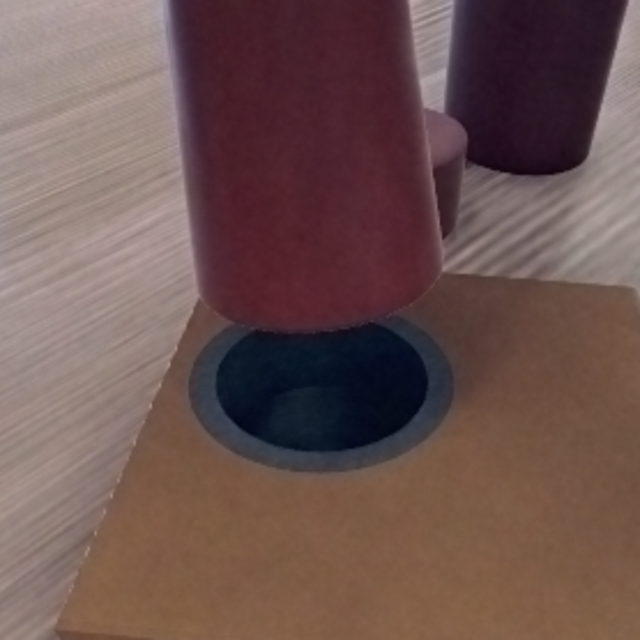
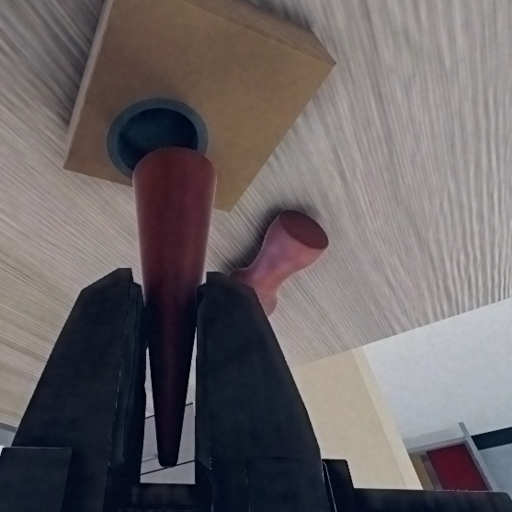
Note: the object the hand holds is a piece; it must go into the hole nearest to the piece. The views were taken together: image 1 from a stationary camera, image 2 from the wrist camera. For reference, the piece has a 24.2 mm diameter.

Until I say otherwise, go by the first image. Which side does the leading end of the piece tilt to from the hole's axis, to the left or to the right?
Right
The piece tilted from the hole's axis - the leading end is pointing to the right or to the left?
Right
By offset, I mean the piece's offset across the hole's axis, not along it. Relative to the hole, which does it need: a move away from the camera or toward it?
away
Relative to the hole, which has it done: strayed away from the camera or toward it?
toward
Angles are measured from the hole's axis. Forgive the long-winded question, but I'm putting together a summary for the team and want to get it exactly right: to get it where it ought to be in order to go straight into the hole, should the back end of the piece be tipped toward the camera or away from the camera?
Toward
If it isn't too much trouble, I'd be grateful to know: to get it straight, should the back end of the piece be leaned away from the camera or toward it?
Toward
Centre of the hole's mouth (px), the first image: (322, 376)
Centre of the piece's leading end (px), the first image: (320, 268)
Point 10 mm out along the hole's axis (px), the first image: (319, 302)
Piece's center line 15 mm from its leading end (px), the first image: (296, 90)
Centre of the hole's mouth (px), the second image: (157, 144)
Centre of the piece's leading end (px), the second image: (174, 179)
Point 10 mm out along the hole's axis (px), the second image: (160, 164)
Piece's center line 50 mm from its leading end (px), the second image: (172, 340)
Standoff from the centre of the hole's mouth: 16.2 mm
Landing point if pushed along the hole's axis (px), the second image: (169, 146)
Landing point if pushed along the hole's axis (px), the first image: (325, 397)
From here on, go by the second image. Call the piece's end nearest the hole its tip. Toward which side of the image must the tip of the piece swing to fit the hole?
Left
